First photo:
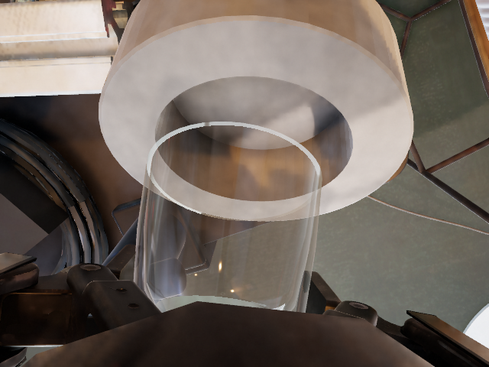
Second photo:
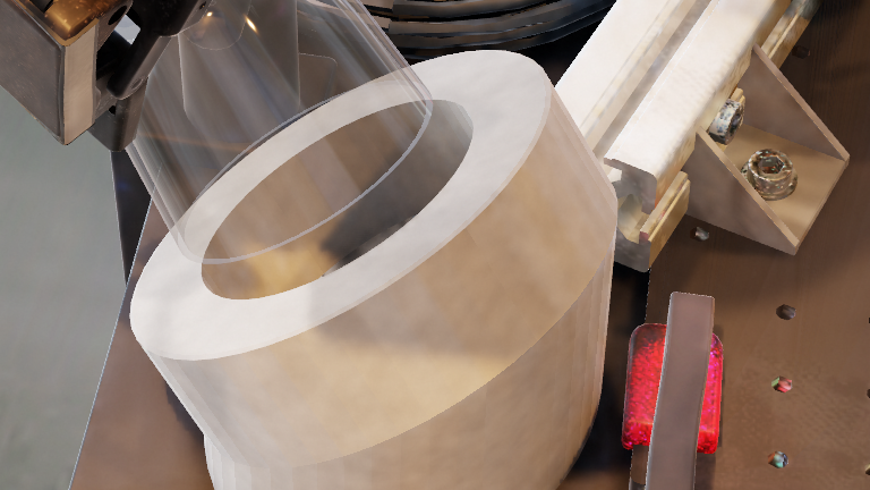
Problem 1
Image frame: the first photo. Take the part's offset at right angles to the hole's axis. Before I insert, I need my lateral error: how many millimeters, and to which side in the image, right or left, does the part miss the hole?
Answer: 7 mm, left
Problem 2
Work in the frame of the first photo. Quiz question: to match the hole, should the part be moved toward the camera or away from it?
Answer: Toward it
